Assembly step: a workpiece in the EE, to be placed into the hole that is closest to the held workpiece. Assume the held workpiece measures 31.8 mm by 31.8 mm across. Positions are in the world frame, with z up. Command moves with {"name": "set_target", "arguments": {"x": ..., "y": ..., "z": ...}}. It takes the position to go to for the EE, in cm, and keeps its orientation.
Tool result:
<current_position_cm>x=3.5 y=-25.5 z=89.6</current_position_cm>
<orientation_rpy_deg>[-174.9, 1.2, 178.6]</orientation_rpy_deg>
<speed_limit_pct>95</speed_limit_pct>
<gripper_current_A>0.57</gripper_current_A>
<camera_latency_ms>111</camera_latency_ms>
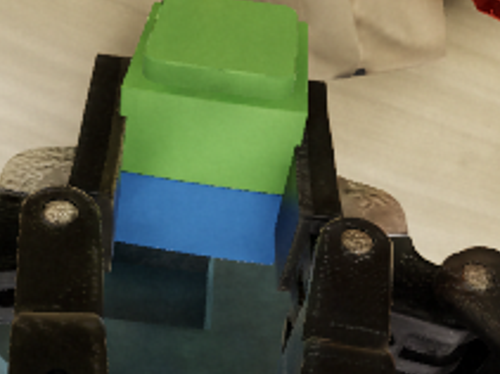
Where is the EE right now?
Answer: x=3.5 y=-25.5 z=89.6
